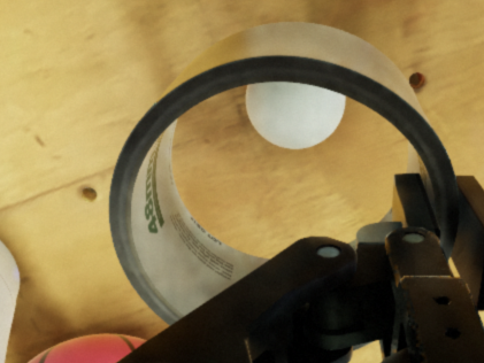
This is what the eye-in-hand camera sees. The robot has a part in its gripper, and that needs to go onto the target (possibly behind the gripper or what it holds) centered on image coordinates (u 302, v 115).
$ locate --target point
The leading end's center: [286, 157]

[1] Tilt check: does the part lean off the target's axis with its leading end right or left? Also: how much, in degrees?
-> 9° right
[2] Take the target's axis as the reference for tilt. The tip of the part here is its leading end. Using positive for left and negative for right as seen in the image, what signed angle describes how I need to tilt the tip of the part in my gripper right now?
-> 9°
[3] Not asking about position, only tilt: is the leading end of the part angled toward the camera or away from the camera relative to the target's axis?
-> away
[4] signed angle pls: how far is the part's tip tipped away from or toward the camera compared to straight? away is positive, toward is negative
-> +6°
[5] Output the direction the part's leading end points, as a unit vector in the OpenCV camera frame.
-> [0.02, -0.38, 0.92]
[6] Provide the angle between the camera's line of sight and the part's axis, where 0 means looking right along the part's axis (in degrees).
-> 22
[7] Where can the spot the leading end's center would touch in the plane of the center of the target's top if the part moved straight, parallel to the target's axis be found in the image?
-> [276, 124]
